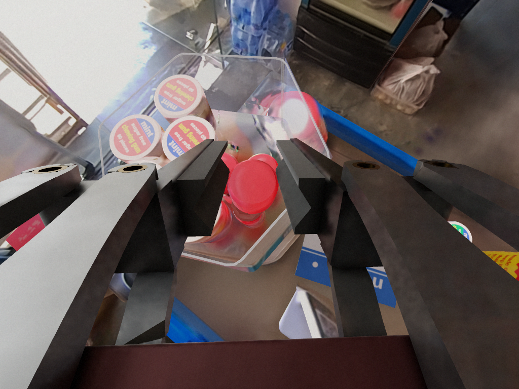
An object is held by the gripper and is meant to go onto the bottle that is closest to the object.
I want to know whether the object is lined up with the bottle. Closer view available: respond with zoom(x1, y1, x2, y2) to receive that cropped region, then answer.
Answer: zoom(200, 130, 300, 230)
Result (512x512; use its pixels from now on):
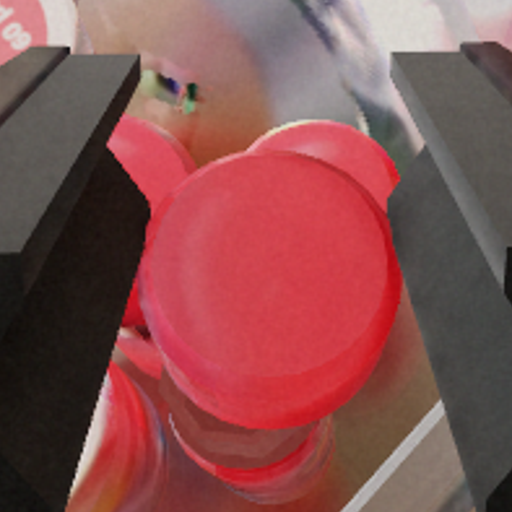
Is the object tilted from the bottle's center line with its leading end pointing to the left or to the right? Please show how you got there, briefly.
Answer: Leading end at (270, 314)
20 mm back along its center line: (269, 260)
If it were straight, that would be at (257, 268)
The difference has a component of 12.5 px to the right
At about 9.47 px/mm, that's 12.5 / 9.47 = 1.3 mm
Its top leans asin(1.3 / 20) = 4° that way, so its leading end points to the left
Final answer: Left
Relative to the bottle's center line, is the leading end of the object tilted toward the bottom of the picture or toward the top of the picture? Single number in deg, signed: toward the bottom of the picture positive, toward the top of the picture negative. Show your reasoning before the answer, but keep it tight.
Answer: Leading end at (270, 314)
20 mm back along its center line: (269, 260)
If it were straight, that would be at (257, 268)
The difference has a component of 8.2 px toward the top of the picture
At about 9.11 px/mm, that's 8.2 / 9.11 = 0.9 mm
Its top leans asin(0.9 / 20) = 3° that way, so its leading end points toward the bottom of the picture
Final answer: 3
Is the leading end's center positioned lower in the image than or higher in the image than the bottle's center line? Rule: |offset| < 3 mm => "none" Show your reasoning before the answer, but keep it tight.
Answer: Leading end at (270, 314), bottle at (233, 370)
Gap along the axis ≈ 32.1 mm
Pushed straight on, it lands at (285, 365)
Its miss has a component of 4.8 px toward the top of the picture
Scale that way ≈ 6.42 px/mm
Offset = 4.8 / 6.42 = 0.7 mm
Final answer: none
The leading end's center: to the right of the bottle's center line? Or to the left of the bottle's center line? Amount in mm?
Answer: Right, 7.9 mm
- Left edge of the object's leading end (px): (152, 313)
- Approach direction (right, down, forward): [0.04, 0.23, 0.97]
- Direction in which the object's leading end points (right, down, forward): [-0.03, 0.27, 0.96]
